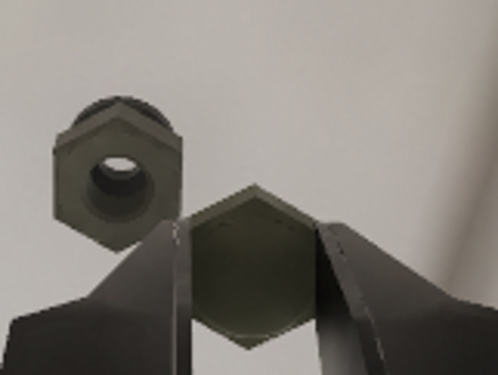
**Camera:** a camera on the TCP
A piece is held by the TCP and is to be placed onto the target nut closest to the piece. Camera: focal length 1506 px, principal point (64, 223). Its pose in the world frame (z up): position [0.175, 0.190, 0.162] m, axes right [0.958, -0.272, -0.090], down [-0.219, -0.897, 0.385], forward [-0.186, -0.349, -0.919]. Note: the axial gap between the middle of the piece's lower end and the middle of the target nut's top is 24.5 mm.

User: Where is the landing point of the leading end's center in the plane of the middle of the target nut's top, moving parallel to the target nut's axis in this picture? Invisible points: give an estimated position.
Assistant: (244, 164)

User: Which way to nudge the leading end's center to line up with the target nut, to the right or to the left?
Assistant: left

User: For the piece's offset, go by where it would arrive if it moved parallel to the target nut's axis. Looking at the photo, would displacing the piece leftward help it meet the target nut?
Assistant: Yes

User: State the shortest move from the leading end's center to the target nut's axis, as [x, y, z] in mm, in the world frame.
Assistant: [-14.0, 0.6, 0.0]

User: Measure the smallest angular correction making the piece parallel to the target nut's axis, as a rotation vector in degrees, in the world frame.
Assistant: [1, -2, 0]

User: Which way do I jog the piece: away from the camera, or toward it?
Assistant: away

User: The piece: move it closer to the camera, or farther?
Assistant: Farther

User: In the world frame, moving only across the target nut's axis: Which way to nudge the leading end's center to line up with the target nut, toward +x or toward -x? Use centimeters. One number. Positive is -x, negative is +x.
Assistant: 1.4

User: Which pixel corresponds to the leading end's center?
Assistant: (249, 257)

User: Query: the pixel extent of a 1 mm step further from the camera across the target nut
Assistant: 8.6

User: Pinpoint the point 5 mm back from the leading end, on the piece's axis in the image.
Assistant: (252, 279)

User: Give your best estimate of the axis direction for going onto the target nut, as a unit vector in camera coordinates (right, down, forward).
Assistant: [0.09, -0.38, 0.92]

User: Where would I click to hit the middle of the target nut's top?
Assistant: (117, 188)

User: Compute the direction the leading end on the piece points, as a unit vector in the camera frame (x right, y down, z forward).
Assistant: [0.07, -0.36, 0.93]

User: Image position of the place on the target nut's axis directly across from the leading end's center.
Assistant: (101, 284)

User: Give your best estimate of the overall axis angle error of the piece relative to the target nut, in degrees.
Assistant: 2°
